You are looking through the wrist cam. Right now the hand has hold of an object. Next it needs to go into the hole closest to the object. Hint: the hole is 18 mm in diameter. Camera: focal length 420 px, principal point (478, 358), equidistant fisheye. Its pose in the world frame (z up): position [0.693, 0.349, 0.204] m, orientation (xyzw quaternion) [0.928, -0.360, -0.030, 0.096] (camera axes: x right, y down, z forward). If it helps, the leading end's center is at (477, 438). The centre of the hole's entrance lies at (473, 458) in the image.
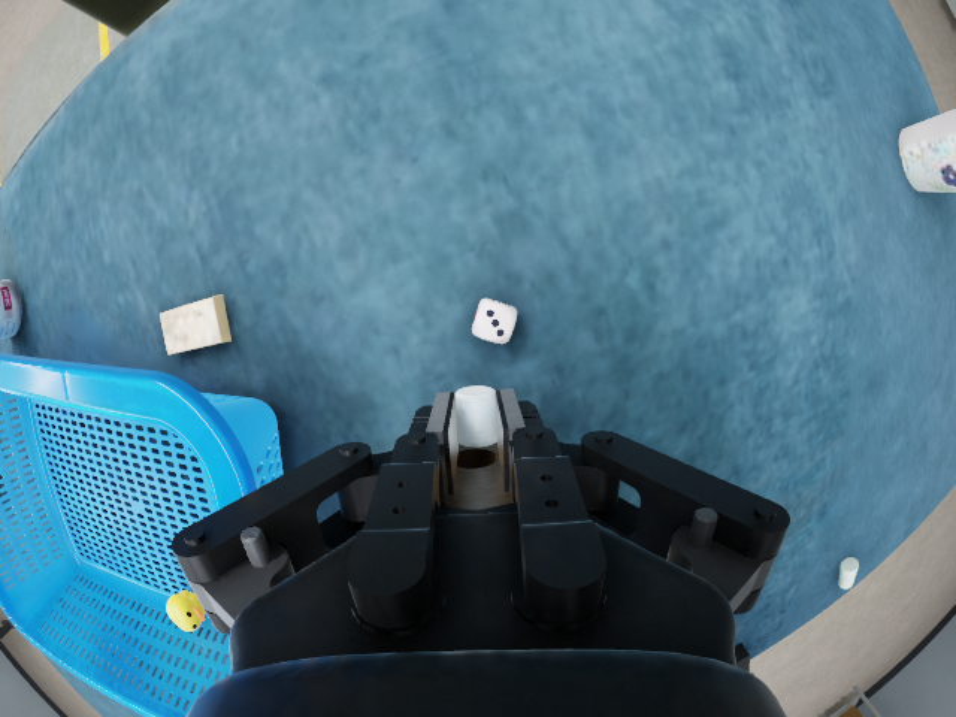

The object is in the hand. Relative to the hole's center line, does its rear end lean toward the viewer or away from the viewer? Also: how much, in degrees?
Toward, 1°

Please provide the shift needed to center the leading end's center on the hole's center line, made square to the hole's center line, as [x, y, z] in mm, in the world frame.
[-1.5, 1.2, -2.2]

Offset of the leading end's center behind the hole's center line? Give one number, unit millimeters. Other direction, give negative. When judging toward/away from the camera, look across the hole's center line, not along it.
-2.2

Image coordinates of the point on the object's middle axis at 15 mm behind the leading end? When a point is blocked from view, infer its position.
(475, 400)

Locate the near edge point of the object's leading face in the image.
(478, 447)

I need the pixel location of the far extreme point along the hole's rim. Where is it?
(473, 448)

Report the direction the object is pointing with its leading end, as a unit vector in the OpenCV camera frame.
[0.04, 0.98, 0.21]

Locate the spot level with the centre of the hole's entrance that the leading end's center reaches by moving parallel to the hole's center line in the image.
(478, 460)
